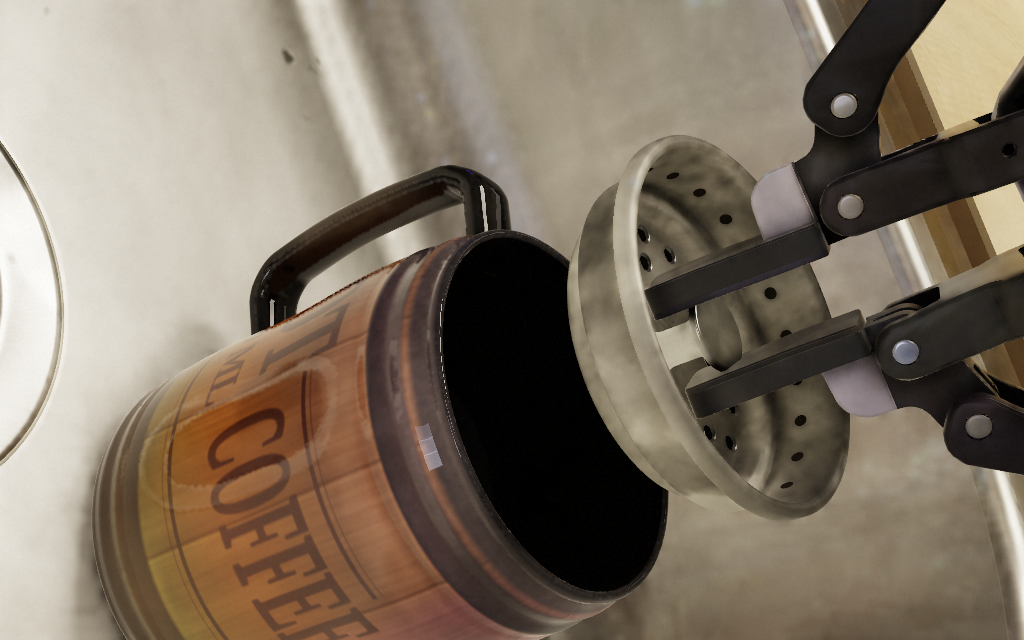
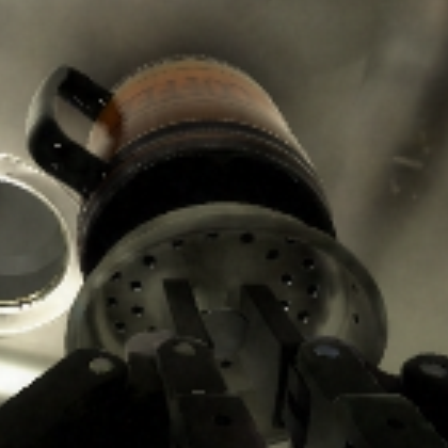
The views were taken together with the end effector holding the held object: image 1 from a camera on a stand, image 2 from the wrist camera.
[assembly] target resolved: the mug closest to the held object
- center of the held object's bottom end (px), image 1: [654, 355]
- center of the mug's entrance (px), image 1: [563, 408]
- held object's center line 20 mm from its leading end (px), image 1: [734, 324]
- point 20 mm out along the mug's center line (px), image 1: [639, 377]
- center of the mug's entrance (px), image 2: [207, 267]
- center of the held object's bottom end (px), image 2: [209, 294]
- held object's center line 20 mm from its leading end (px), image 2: [219, 344]
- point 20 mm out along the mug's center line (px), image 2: [215, 305]
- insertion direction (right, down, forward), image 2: [0.07, -0.46, 0.89]
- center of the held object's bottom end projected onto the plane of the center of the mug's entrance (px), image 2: [201, 252]
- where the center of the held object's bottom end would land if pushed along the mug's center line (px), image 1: [569, 390]
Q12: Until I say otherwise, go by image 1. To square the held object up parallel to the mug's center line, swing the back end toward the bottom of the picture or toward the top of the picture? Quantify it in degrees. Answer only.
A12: up, 1°
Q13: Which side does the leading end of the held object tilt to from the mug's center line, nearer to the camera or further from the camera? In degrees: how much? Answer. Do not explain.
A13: further, 4°
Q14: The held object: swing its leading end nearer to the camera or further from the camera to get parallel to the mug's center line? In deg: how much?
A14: nearer, 4°
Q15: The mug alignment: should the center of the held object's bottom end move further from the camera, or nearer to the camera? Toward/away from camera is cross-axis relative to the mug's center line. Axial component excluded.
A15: nearer
